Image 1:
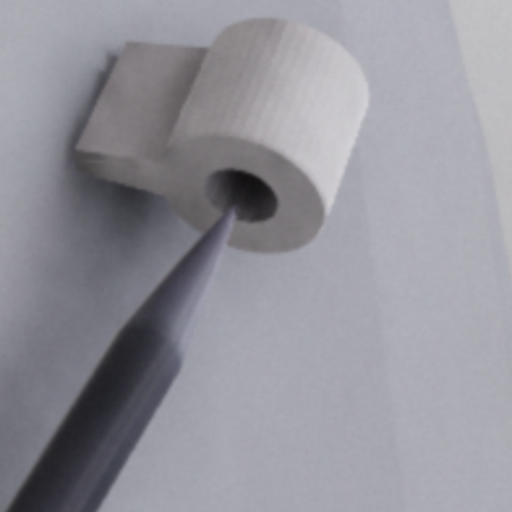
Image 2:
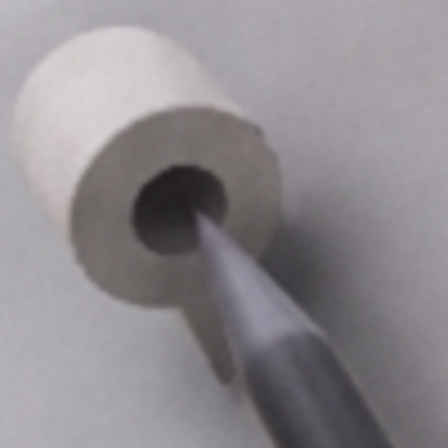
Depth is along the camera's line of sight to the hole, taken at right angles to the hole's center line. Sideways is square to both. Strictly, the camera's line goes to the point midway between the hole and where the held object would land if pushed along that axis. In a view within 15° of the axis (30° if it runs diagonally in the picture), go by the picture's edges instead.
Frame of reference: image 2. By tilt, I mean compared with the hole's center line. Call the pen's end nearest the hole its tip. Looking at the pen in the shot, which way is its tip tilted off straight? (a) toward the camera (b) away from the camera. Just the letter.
a
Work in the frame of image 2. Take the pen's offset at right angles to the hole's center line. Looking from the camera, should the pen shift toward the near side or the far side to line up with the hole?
Near side
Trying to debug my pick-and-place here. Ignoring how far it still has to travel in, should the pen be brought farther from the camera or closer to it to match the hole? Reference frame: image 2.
Closer
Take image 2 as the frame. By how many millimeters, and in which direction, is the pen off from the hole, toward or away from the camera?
1.0 mm away from the camera
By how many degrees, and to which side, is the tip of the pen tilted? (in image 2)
5° to the right
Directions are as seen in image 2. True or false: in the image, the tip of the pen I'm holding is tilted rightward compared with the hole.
True
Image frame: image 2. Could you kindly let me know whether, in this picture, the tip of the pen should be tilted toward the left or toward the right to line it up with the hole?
The tip should be tilted toward the left.
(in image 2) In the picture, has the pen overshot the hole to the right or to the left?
It has overshot to the right.
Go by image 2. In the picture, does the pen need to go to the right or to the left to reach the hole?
It needs to go to the left.
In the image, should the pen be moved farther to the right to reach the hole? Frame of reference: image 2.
No
